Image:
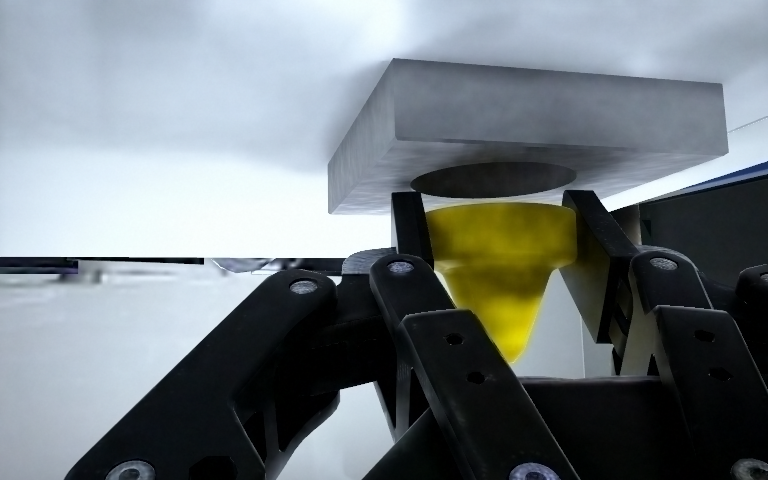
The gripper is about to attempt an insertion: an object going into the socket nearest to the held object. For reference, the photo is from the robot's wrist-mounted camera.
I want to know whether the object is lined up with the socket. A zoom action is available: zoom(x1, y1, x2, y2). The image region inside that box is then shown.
zoom(340, 90, 620, 370)
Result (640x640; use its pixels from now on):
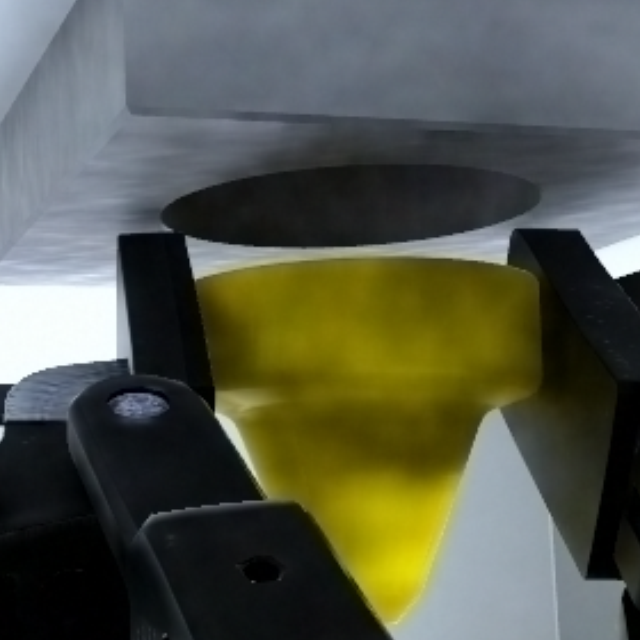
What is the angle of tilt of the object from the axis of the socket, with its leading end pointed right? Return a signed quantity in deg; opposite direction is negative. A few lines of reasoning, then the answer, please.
Leading end at (352, 289)
30 mm back along its center line: (361, 572)
If it were straight, that would be at (365, 572)
The difference has a component of 3.8 px left
At about 9.7 px/mm, that's 3.8 / 9.7 = 0.4 mm
Its back end leans asin(0.4 / 30) = 1° that way, so its leading end points right
Answer: 1
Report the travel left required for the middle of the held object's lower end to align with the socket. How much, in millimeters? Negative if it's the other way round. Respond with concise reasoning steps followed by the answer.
Leading end at (352, 289), socket at (347, 211)
Gap along the axis ≈ 8.2 mm
Pushed straight in, it lands at (349, 215)
Its miss has a component of 2.0 px right
Scale that way ≈ 9.45 px/mm
Offset = 2.0 / 9.45 = 0.2 mm
Answer: 0.2
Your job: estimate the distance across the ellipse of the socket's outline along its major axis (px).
381 px
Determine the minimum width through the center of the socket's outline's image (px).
81 px
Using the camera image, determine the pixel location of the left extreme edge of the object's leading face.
(175, 296)
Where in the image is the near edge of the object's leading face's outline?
(351, 256)
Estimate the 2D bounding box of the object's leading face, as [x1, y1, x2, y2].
[174, 255, 538, 316]
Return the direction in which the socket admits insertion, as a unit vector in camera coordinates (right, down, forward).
[-0.02, -0.99, 0.13]
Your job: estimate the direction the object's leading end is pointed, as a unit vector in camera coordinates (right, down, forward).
[-0.01, -0.99, 0.13]
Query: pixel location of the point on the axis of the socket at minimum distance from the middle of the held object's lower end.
(350, 286)
